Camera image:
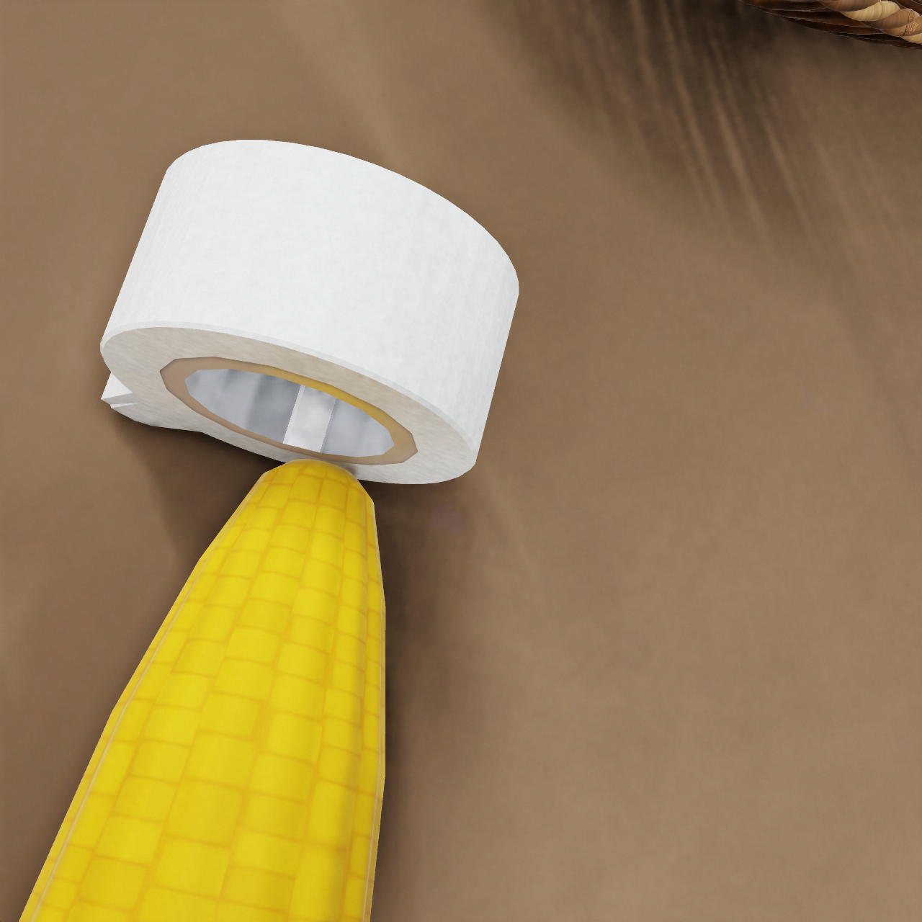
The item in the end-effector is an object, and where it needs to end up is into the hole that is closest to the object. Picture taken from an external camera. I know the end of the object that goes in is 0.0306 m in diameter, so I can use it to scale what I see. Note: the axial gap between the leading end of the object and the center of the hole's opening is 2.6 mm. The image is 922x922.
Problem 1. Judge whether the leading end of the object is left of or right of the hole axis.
right
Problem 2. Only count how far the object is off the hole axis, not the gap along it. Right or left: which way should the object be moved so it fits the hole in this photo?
left
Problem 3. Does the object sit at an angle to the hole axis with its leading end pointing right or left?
left
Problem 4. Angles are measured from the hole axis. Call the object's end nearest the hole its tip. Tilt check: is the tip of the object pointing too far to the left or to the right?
left
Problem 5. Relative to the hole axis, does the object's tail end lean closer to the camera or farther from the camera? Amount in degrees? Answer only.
closer, 7 deg
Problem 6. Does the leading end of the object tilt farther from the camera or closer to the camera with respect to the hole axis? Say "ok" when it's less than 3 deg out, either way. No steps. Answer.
farther
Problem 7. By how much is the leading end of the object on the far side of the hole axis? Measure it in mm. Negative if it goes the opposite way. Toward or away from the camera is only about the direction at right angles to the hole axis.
+16.3
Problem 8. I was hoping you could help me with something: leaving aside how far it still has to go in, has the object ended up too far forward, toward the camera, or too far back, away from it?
back
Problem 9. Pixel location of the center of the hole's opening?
(290, 416)
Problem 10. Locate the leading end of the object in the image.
(322, 471)
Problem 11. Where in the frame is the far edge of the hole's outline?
(284, 443)
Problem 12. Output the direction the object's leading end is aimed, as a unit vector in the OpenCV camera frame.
[0.19, -0.90, 0.39]
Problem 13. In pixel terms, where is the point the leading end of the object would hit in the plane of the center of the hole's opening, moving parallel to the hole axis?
(327, 457)
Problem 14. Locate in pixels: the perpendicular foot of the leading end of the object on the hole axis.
(285, 431)
